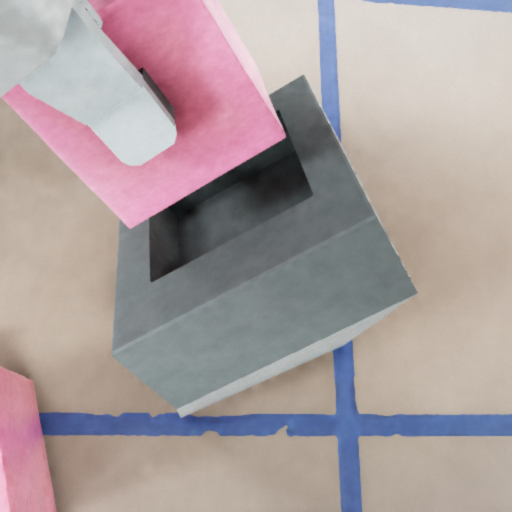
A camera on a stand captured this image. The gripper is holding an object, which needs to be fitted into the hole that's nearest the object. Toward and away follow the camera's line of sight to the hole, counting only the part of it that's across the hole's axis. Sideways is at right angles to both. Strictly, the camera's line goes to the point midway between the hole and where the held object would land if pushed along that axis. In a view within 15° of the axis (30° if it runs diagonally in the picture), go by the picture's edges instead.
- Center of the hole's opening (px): (219, 189)
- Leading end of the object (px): (198, 140)
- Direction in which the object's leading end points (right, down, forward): [0.50, 0.61, 0.61]
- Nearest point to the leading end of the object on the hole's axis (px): (190, 150)
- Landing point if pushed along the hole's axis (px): (227, 179)
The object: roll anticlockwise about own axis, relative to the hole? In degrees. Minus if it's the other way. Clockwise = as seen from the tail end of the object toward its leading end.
0
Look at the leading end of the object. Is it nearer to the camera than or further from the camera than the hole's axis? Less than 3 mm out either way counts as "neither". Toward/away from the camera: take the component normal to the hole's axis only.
neither
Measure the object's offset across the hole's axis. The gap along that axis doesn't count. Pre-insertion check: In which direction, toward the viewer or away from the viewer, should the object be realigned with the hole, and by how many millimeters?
Toward the viewer, 2.2 mm
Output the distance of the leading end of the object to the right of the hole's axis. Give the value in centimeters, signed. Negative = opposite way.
0.42
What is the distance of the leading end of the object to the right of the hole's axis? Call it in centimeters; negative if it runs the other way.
0.42
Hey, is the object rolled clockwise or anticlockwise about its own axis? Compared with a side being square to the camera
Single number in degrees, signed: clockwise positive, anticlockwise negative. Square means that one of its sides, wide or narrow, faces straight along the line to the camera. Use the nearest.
14
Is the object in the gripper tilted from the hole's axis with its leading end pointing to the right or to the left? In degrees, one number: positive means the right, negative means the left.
1
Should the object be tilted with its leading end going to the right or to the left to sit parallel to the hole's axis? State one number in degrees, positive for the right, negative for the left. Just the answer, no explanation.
-1
